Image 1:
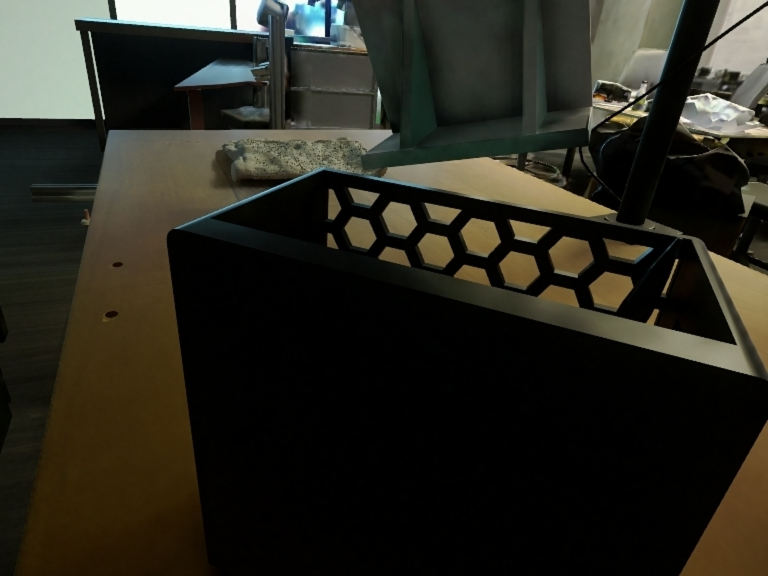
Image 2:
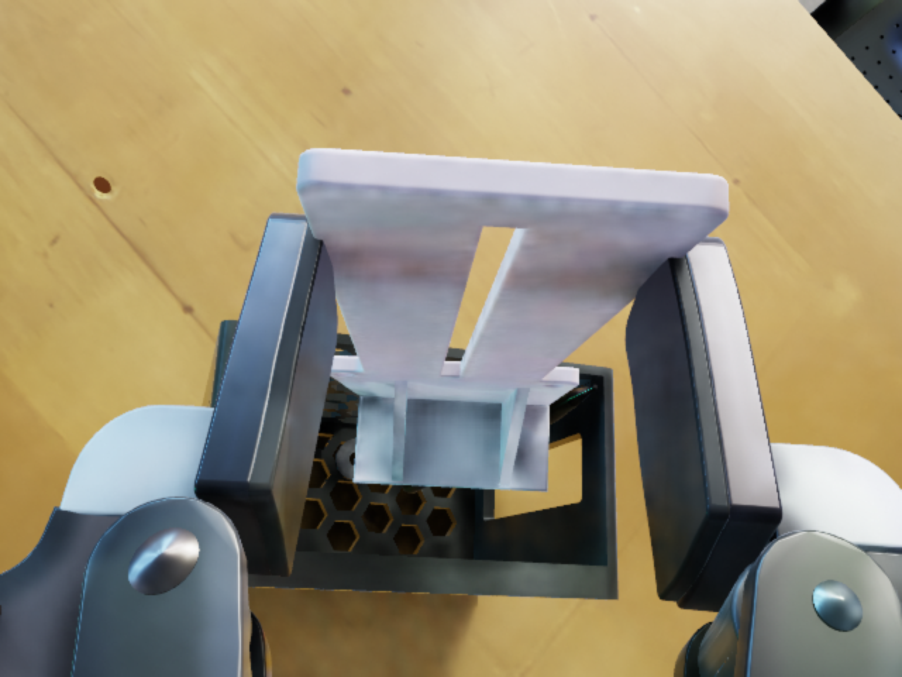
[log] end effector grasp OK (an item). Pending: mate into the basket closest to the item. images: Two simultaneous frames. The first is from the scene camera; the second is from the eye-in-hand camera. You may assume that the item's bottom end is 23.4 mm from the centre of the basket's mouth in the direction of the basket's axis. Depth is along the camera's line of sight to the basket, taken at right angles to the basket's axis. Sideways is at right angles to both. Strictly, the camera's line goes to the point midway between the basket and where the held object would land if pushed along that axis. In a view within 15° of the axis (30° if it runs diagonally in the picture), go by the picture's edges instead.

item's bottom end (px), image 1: (478, 144)
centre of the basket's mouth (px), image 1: (464, 229)
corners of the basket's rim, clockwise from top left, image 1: (208, 218), (323, 170), (691, 239), (738, 346)
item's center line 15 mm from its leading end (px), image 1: (471, 84)
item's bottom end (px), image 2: (452, 437)
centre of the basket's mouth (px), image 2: (429, 452)
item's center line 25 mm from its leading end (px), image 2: (458, 429)
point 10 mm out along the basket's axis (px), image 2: (439, 447)
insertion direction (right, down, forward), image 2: [-0.31, 0.27, 0.91]
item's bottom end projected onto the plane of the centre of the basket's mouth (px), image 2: (429, 449)
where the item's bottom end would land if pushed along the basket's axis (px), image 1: (464, 228)
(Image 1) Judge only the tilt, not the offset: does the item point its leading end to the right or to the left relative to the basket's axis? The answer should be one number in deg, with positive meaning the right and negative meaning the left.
15.7
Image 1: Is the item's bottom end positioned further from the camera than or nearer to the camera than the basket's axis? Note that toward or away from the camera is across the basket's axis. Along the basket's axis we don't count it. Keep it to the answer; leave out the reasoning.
further
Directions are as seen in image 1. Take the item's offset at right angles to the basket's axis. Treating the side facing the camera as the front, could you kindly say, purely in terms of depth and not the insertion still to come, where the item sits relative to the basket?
Behind it
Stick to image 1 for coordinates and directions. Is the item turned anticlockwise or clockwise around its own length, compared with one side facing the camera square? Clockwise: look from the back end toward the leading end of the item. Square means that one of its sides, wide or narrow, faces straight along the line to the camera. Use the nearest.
clockwise
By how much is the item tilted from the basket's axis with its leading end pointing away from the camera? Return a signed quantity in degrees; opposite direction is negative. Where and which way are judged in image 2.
15.7
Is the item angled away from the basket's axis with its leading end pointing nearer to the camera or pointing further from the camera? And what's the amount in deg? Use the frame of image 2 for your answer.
15.7 degrees further
